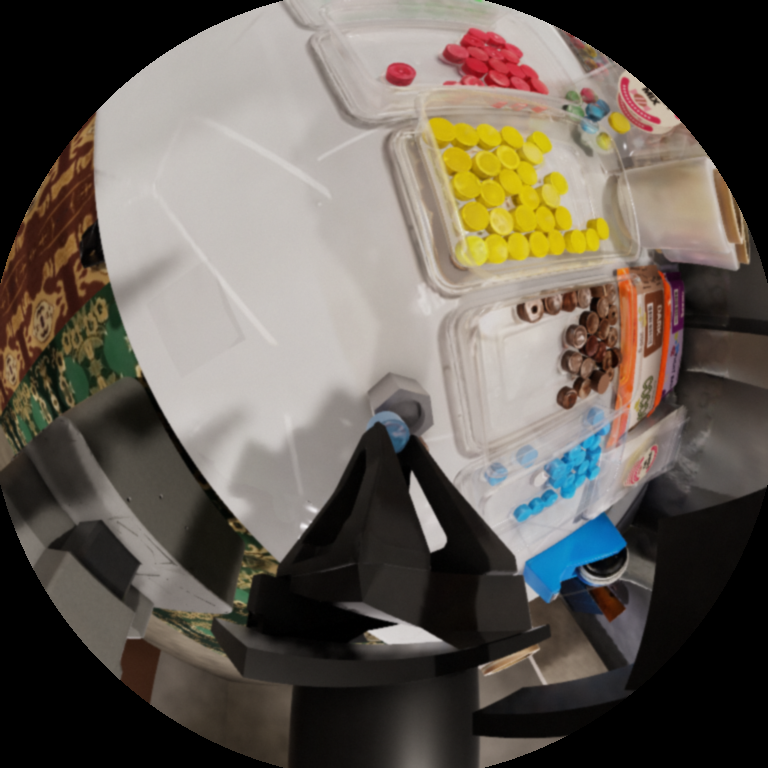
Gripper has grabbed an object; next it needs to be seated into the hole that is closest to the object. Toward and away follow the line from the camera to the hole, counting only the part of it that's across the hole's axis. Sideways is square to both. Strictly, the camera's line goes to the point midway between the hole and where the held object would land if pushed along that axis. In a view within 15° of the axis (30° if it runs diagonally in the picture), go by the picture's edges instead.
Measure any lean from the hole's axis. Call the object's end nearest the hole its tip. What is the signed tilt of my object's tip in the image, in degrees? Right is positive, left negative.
-5°
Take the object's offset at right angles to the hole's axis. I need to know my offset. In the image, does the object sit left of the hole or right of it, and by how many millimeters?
Left of it, 12 mm
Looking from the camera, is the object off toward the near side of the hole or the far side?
Near side
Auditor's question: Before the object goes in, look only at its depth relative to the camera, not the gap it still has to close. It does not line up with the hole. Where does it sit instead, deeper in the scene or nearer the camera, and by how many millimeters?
Nearer the camera, 6 mm
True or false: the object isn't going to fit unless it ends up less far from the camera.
False
